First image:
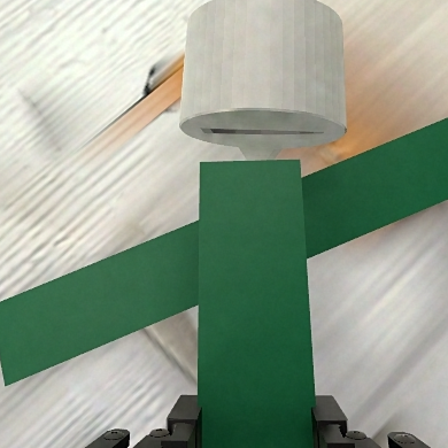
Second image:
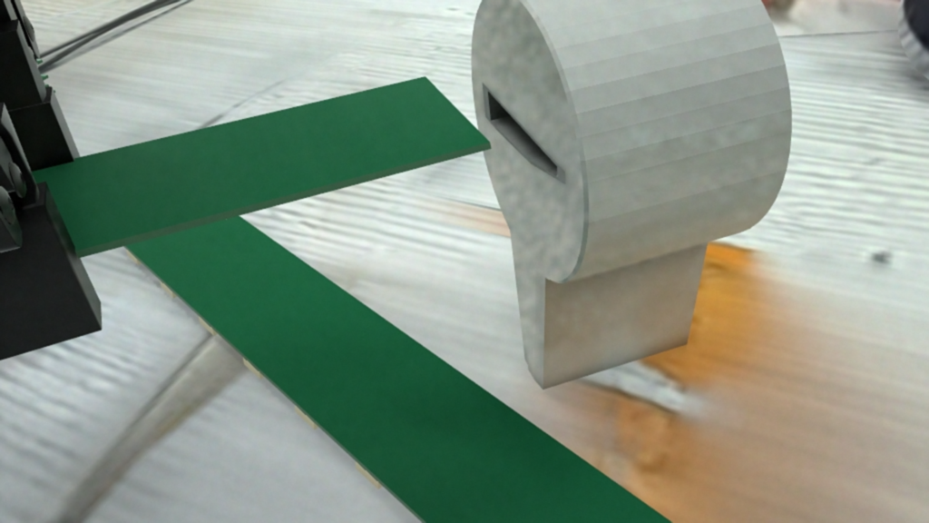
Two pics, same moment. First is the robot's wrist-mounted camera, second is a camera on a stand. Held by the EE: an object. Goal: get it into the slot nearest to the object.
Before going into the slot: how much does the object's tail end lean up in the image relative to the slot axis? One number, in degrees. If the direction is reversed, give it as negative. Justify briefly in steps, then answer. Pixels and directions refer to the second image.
Leading end at (457, 114)
50 mm back along its center line: (169, 186)
If it were straight, that would be at (169, 180)
The difference has a component of 6.1 px down in the image
At about 6.26 px/mm, that's 6.1 / 6.26 = 1.0 mm
Its tail end leans asin(1.0 / 50) = 1° that way, so its leading end points up in the image
Answer: -1
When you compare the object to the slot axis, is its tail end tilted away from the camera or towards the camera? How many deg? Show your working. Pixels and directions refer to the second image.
If it were straight, the object would be seen about 76° from end-on
It's seen about 73° from end-on
Its tail end leans 76 - 73 = 3° towards the camera, so its leading end points away from the camera
Answer: 3 degrees towards
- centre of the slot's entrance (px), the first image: (261, 132)
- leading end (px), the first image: (249, 160)
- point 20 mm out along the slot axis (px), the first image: (260, 195)
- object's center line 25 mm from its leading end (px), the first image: (252, 246)
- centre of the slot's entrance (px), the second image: (520, 140)
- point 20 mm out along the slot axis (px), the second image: (414, 166)
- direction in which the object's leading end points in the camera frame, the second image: [0.92, -0.28, 0.26]
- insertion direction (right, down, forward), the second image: [0.94, -0.26, 0.21]
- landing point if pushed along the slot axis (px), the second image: (511, 102)
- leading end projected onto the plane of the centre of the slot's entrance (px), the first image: (250, 127)
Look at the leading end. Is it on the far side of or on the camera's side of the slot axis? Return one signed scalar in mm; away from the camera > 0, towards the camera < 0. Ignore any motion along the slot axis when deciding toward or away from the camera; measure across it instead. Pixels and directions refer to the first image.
-6.2
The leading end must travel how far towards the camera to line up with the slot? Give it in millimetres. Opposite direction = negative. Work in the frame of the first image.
-6.2
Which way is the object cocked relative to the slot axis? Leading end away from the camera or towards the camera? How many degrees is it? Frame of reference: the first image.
0 degrees
